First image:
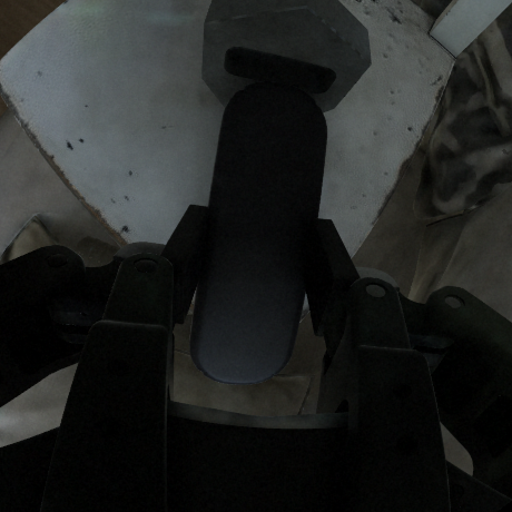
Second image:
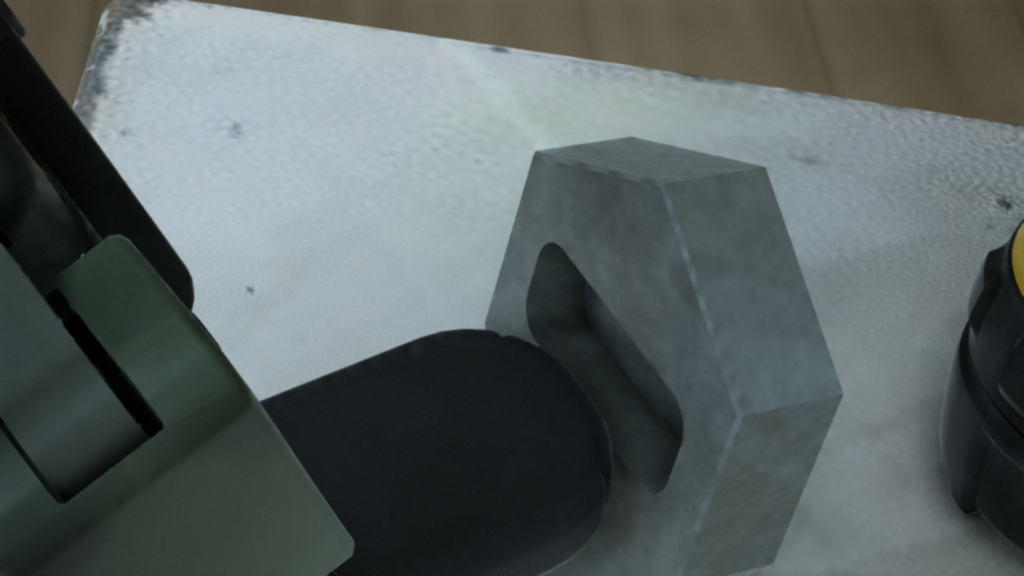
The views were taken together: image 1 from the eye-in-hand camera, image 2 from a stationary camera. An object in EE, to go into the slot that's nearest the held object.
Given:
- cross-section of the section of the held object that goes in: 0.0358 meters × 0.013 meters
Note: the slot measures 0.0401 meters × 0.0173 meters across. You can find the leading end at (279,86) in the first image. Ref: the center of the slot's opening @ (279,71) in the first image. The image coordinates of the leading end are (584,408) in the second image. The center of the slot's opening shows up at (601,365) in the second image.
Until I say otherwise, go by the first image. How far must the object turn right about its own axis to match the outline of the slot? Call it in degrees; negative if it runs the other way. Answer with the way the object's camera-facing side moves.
-3.3
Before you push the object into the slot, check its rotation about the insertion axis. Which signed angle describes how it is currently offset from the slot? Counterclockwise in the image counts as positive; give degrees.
-3.3°
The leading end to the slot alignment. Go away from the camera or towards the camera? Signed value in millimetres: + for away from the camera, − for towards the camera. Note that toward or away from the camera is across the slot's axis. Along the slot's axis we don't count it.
-6.4
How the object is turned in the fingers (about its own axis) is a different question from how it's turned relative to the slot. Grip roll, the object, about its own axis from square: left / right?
Right
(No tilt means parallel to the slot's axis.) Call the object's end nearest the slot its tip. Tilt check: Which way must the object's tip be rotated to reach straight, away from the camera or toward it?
The tip must be rotated 12.7° away from the camera.
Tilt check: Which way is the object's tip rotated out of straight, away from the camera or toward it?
The tip is rotated 12.7° toward the camera.
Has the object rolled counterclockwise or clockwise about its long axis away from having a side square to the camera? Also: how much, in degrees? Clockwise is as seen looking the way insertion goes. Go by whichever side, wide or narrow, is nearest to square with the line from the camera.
Clockwise, 13.6°
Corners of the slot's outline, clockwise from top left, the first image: (226,44), (341,71), (323,96), (222,73)
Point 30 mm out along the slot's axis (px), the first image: (269,148)
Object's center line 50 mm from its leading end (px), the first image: (261,223)
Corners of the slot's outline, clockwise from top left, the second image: (546,228), (691,417), (657,509), (519,319)
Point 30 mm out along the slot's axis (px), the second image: (412,404)
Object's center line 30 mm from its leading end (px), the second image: (395,488)
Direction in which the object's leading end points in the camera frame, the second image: [0.86, -0.34, 0.37]
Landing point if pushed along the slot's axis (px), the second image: (596,406)
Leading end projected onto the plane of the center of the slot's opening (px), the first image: (280,81)
